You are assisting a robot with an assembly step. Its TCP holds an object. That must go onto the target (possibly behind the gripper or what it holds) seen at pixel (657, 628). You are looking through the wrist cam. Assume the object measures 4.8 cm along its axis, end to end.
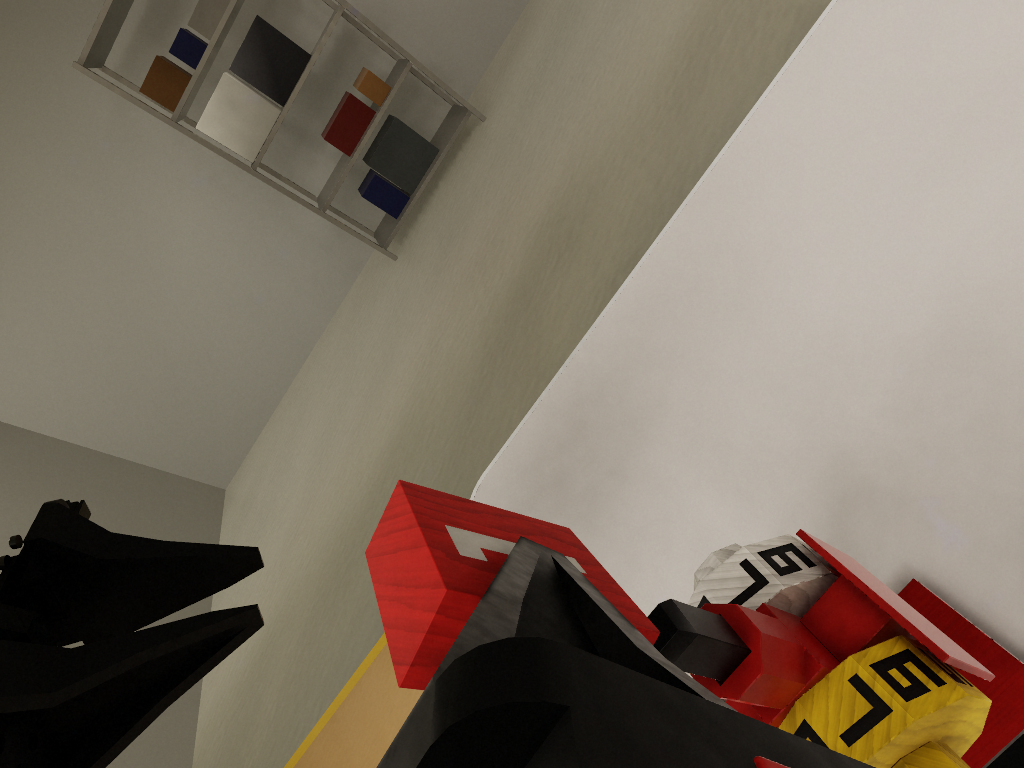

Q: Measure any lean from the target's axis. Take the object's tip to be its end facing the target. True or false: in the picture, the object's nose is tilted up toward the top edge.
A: True
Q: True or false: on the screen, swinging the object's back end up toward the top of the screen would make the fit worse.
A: False
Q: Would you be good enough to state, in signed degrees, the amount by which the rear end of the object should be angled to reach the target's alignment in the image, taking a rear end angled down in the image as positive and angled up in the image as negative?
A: -3°
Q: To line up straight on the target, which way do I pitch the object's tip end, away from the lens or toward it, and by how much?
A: Away from the lens, 7°
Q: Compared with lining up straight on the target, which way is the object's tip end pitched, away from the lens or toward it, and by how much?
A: Toward the lens, 7°
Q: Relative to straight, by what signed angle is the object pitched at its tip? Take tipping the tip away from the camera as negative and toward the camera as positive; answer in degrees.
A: +7°
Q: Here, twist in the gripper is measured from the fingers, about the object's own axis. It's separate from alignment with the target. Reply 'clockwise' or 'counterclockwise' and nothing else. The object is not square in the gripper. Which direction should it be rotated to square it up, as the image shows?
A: clockwise
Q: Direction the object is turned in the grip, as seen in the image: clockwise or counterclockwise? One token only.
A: counterclockwise
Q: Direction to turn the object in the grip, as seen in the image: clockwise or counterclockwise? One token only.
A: clockwise
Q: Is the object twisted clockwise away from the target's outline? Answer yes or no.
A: No
